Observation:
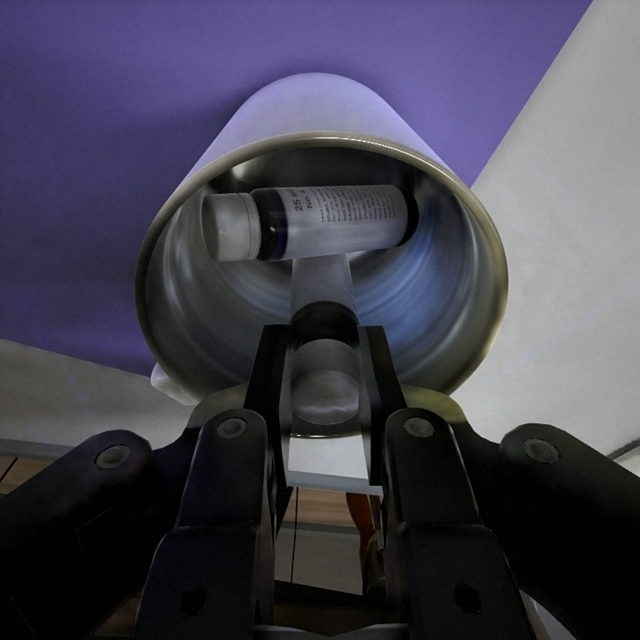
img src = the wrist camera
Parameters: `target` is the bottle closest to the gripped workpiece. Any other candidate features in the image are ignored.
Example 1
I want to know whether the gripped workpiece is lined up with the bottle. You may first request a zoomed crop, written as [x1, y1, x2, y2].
[220, 290, 360, 430]
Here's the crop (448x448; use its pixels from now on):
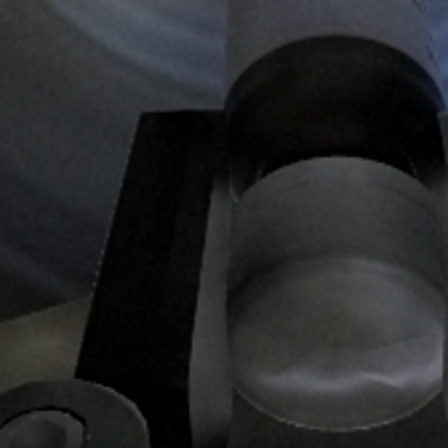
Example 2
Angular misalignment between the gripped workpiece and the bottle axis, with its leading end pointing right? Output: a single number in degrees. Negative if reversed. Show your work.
Leading end at (337, 246)
10 mm back along its center line: (338, 321)
If it were straight, that would be at (341, 325)
The difference has a component of 2.3 px left
At about 11.5 px/mm, that's 2.3 / 11.5 = 0.2 mm
Its tail end leans asin(0.2 / 10) = 1° that way, so its leading end points right
Answer: 1
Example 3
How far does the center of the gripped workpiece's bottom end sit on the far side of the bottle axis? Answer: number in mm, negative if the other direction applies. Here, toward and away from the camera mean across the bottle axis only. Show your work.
Leading end at (337, 246), bottle at (338, 218)
Gap along the axis ≈ 5.5 mm
Pushed straight on, it lands at (335, 206)
Its miss has a component of 11.8 px closer to the camera
Scale that way ≈ 7.65 px/mm
Offset = 11.8 / 7.65 = 1.5 mm
Answer: -1.5
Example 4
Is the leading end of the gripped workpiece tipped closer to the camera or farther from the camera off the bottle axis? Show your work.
If it were straight, the gripped workpiece would be seen about 44° from end-on
It's seen about 41° from end-on
Its tail end leans 44 - 41 = 3° closer to the camera, so its leading end points farther from the camera
Answer: farther
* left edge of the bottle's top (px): (255, 222)
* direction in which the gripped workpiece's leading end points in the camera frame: [0.00, -0.56, 0.83]
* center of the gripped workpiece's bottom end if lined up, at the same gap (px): (340, 257)
